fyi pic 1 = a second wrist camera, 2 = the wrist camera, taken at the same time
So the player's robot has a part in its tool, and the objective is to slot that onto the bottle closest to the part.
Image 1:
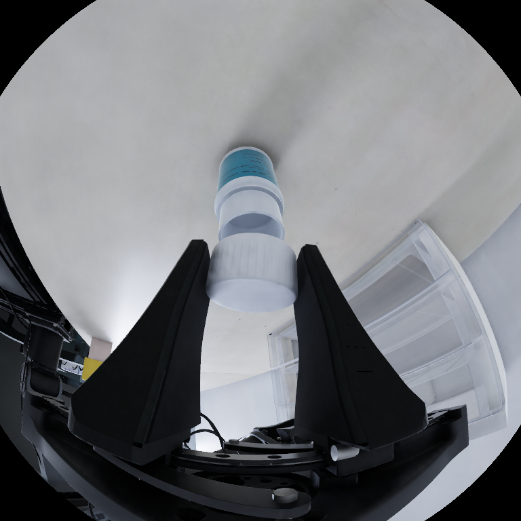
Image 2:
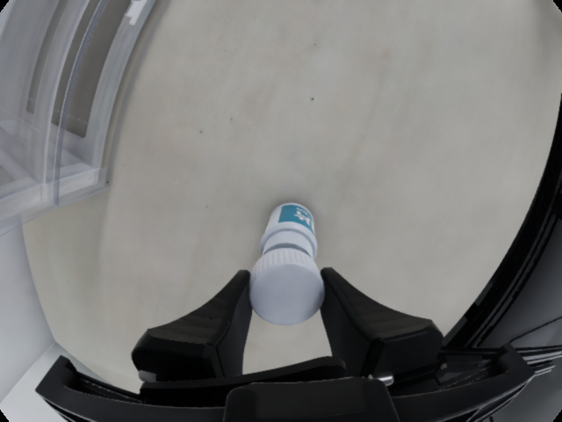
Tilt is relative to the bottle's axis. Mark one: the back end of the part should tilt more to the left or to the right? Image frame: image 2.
left
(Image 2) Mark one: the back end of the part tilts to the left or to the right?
right
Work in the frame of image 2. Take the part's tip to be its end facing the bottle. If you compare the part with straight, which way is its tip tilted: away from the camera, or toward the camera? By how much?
Away from the camera, 7 degrees
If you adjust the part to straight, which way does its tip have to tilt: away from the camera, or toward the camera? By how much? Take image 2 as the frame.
Toward the camera, 7 degrees
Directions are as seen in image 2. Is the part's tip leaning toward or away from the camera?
It's leaning away from the camera.
